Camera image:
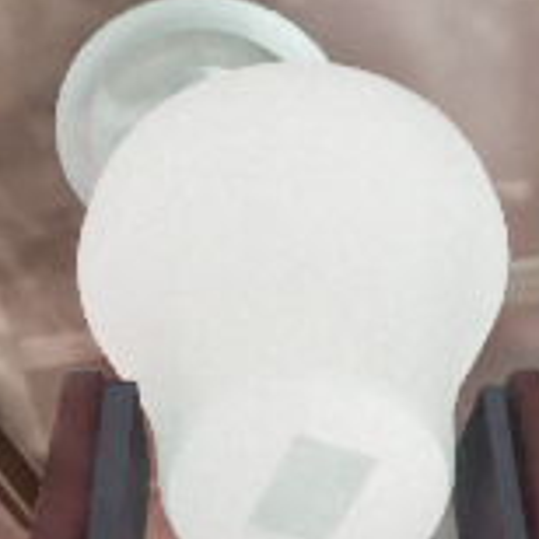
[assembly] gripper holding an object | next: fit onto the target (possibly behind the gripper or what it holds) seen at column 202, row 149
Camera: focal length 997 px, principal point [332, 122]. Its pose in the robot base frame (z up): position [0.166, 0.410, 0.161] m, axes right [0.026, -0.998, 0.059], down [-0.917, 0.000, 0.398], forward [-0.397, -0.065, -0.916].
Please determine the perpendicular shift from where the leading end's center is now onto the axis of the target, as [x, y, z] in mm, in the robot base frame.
[1.4, 14.8, 0.0]
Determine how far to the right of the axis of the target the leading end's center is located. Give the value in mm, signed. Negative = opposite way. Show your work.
Leading end at [294, 246], target at [202, 149]
Gap along the axis ≈ 29.8 mm
Pushed straight on, it lands at [290, 156]
Its miss has a component of 87.9 px right
Scale that way ≈ 5.94 px/mm
Offset = 87.9 / 5.94 = 14.8 mm
Final answer: +14.8
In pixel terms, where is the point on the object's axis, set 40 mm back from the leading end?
[306, 446]
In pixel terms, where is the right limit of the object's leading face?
[492, 252]
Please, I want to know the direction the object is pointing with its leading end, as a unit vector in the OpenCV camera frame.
[-0.07, -0.42, 0.91]
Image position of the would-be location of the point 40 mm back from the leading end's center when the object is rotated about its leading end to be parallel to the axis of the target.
[303, 439]
